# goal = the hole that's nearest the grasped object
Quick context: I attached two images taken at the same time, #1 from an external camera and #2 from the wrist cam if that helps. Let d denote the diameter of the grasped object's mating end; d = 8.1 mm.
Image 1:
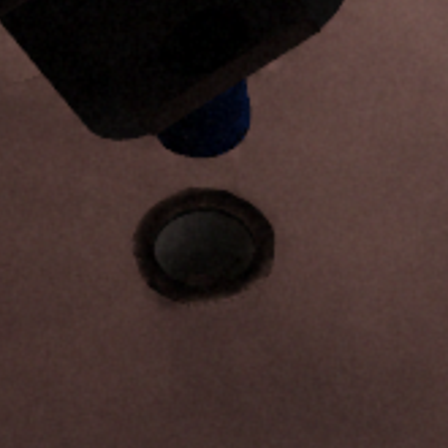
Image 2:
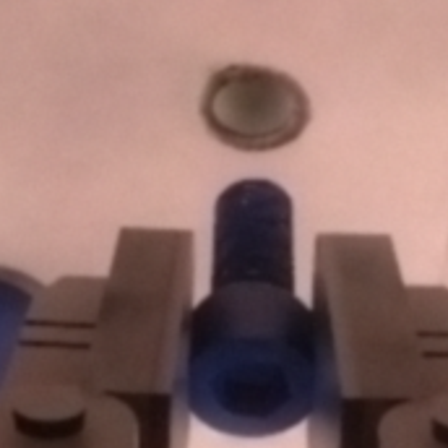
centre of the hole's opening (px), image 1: (204, 245)
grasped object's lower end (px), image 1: (203, 123)
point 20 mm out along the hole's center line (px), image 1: (203, 94)
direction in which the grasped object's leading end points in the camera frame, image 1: [0.09, 0.54, 0.84]
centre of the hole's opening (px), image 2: (252, 108)
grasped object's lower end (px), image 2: (253, 207)
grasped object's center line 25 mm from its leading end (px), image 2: (251, 368)
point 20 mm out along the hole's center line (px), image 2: (249, 233)
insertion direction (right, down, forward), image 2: [0.03, -0.59, 0.81]
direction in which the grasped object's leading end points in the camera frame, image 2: [0.02, -0.49, 0.87]
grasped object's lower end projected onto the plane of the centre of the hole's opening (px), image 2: (256, 109)
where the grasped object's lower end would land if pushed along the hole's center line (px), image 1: (203, 242)
